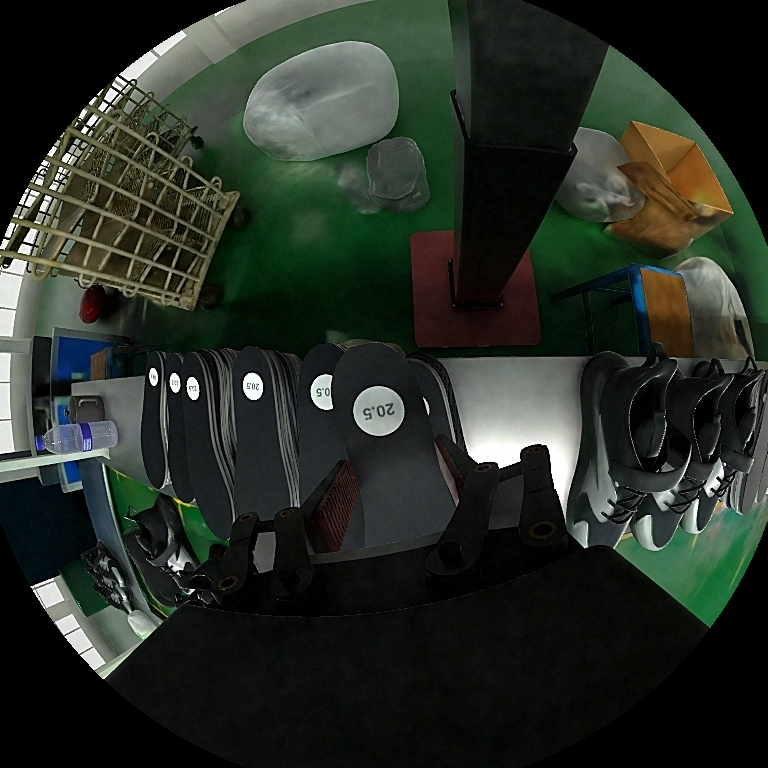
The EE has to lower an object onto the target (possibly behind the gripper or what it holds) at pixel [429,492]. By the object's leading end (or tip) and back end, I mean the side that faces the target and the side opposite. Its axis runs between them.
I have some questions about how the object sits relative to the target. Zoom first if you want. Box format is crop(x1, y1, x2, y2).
crop(240, 210, 700, 670)
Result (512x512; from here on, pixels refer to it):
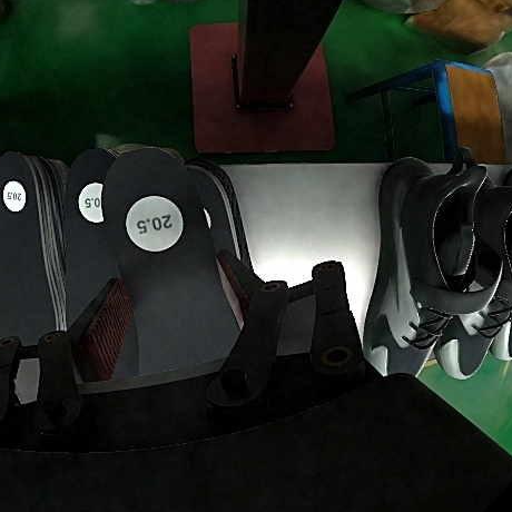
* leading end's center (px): (188, 331)
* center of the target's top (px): (210, 314)
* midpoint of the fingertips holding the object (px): (173, 282)
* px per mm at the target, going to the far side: 1.2
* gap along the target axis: 48.8 mm
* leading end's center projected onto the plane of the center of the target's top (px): (196, 305)

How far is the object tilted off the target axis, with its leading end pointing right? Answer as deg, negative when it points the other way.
-14

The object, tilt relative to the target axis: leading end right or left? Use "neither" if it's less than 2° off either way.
left

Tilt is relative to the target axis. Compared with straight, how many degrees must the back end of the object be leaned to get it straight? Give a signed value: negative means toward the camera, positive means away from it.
-9°

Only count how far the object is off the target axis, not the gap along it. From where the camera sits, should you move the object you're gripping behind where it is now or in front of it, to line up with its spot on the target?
Behind

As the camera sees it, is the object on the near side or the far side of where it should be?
the near side
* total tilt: 16°
